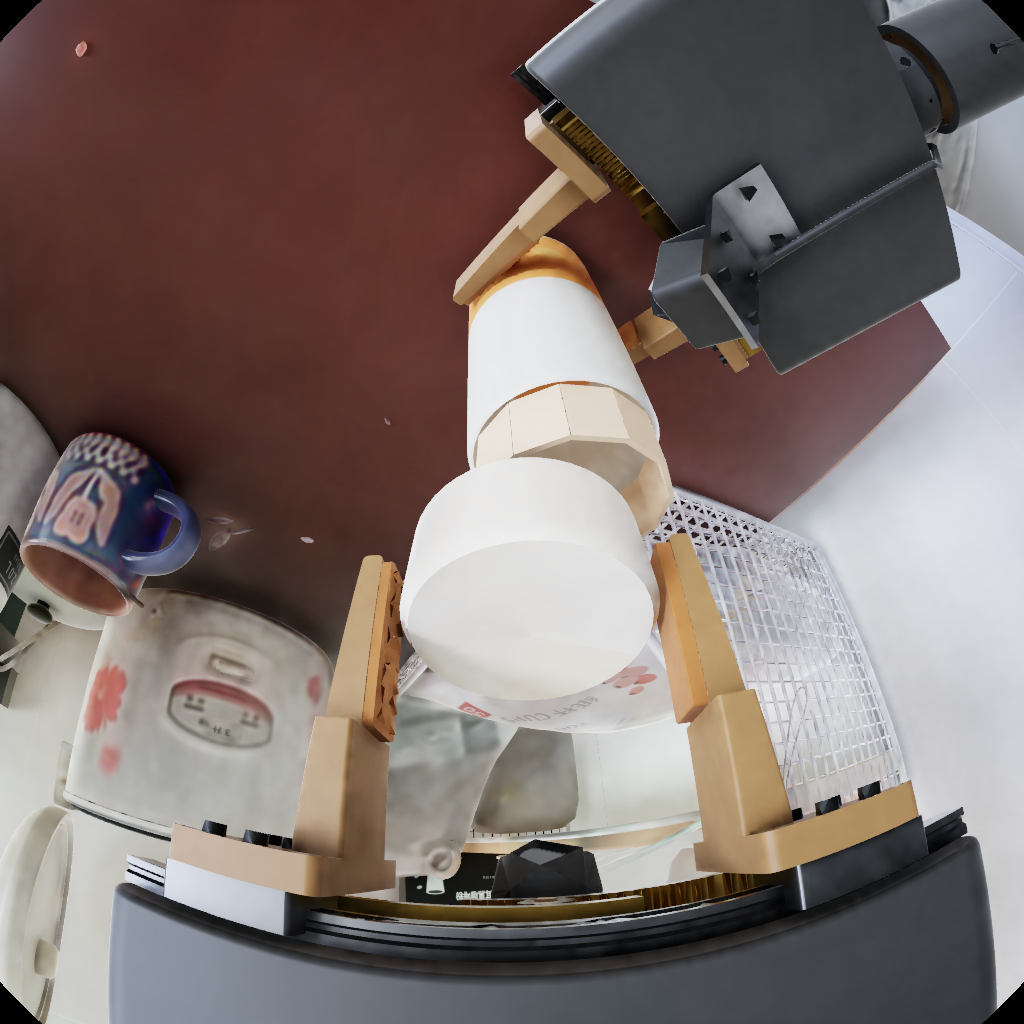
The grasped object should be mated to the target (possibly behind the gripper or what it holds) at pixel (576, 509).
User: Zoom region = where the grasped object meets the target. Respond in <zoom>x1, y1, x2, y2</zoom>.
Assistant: <zoom>330, 320, 910, 900</zoom>
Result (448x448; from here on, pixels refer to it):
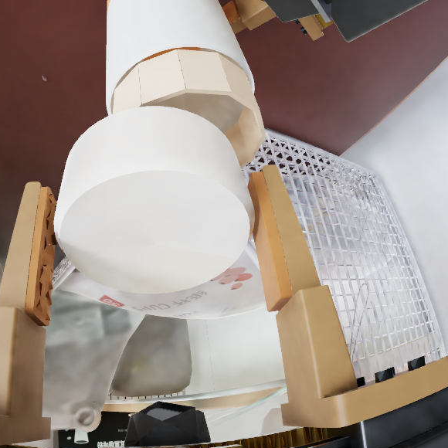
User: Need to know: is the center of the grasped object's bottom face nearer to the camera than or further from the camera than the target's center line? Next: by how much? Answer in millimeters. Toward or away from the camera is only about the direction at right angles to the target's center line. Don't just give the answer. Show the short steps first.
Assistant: Leading end at (152, 182), target at (190, 146)
Gap along the axis ≈ 9.9 mm
Pushed straight on, it lands at (149, 156)
Its miss has a component of 3.6 px further from the camera
Scale that way ≈ 2.01 px/mm
Offset = 3.6 / 2.01 = 1.8 mm
So: further, 1.8 mm
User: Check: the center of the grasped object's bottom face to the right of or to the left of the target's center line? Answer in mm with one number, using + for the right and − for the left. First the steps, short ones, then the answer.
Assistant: Leading end at (152, 182), target at (190, 146)
Gap along the axis ≈ 9.9 mm
Pushed straight on, it lands at (149, 156)
Its miss has a component of 42.0 px to the left
Scale that way ≈ 3.25 px/mm
Offset = 42.0 / 3.25 = 12.9 mm
So: -12.9
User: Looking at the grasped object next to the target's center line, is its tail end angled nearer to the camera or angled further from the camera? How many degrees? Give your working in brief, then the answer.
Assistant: If it were straight, the grasped object would be seen about 56° from end-on
It's seen about 41° from end-on
Its tail end leans 56 - 41 = 15° nearer to the camera, so its leading end points further from the camera
So: nearer, 15 degrees
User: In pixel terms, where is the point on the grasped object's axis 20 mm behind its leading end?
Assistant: (155, 234)
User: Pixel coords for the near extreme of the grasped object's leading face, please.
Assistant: (137, 107)
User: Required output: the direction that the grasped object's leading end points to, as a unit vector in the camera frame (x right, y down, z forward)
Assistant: [-0.01, -0.59, 0.81]
